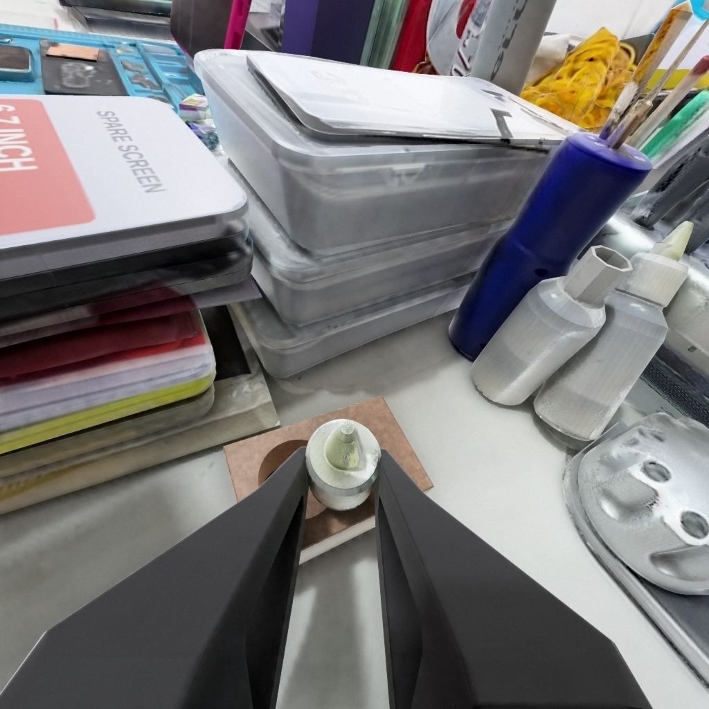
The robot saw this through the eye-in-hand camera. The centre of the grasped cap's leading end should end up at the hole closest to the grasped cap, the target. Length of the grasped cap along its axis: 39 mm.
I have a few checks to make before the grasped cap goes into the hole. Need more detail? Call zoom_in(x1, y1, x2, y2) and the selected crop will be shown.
zoom_in(200, 340, 440, 580)
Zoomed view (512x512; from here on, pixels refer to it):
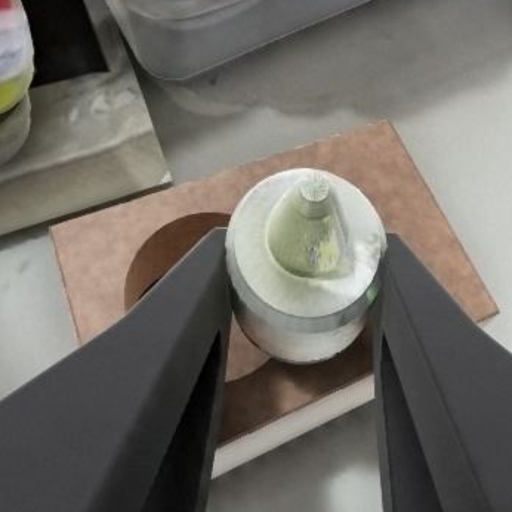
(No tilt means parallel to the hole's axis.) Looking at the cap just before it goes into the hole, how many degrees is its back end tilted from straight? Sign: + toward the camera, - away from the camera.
+5°
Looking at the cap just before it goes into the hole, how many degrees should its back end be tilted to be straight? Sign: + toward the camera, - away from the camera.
-5°
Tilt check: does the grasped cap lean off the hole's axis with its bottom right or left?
Right
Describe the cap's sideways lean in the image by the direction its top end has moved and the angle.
Left, 7°
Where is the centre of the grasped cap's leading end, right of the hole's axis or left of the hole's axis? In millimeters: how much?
13.4 mm right
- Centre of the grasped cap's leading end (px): (300, 288)
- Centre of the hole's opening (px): (211, 292)
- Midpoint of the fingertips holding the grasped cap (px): (304, 262)
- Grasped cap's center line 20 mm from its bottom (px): (303, 242)
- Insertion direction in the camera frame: [-0.20, 0.62, 0.76]
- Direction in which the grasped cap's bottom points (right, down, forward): [-0.06, 0.59, 0.80]
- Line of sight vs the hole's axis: 20°
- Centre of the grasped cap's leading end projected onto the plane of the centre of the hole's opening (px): (292, 304)
